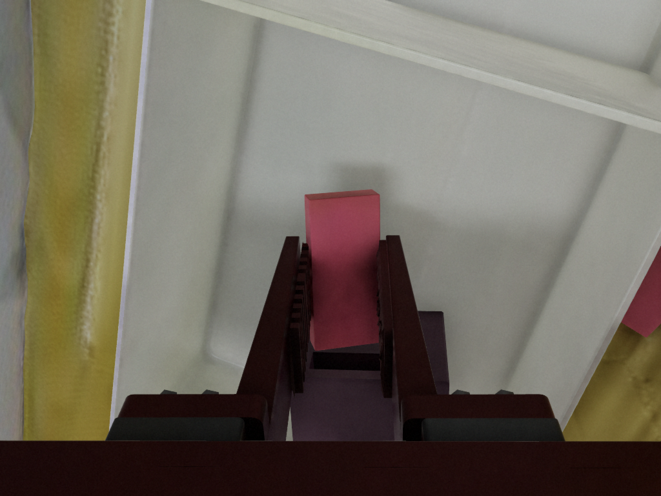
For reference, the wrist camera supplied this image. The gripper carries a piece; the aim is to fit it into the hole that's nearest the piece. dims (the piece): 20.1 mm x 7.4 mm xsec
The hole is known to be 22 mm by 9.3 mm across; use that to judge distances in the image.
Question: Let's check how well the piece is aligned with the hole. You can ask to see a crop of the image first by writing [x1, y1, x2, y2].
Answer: [170, 90, 490, 410]
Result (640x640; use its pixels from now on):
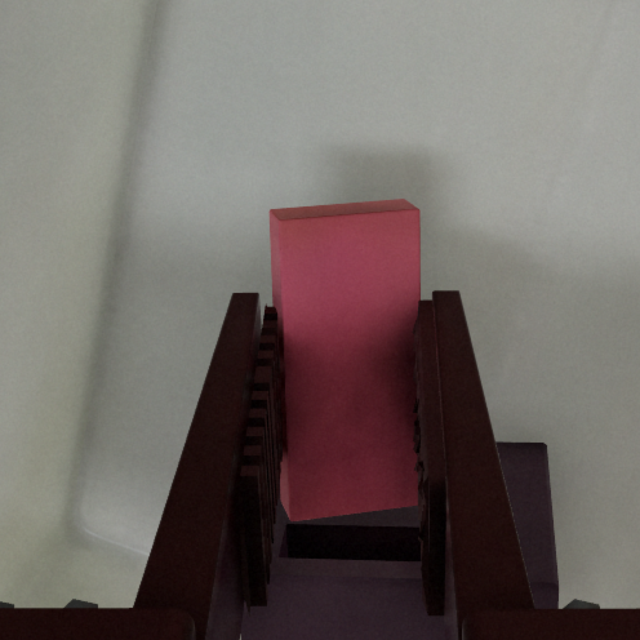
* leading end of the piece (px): (350, 503)
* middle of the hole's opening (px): (352, 542)
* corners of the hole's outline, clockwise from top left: (286, 523), (424, 527), (422, 561), (278, 557)
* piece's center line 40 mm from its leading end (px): (344, 244)
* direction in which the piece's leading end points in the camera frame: [0.03, 0.95, 0.30]
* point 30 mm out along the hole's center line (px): (345, 369)
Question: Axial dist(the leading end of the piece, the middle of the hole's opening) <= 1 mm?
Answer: no
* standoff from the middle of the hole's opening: 8.9 mm
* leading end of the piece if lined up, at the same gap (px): (350, 493)
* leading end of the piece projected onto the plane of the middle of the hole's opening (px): (352, 553)
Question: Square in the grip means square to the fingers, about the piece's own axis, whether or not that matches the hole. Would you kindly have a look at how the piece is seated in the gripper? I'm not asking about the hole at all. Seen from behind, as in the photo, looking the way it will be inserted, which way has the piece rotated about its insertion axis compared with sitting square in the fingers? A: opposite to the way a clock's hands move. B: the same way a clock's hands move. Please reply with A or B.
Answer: A
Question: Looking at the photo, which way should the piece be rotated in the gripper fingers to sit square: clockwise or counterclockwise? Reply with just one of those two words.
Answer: clockwise
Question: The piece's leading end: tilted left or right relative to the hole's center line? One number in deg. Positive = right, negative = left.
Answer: -1
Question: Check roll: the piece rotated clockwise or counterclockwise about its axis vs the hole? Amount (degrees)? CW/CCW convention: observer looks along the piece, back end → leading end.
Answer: counterclockwise, 20°
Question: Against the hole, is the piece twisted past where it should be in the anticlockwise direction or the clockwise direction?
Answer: anticlockwise
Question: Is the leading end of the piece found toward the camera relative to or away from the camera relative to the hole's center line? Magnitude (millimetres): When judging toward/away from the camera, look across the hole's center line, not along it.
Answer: toward, 3.0 mm
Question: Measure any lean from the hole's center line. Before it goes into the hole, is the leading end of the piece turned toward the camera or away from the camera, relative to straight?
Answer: toward
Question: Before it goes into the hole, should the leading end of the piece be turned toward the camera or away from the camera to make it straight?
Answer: away
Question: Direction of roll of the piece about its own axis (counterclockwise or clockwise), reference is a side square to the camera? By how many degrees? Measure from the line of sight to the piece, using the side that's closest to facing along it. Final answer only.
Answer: counterclockwise, 14°
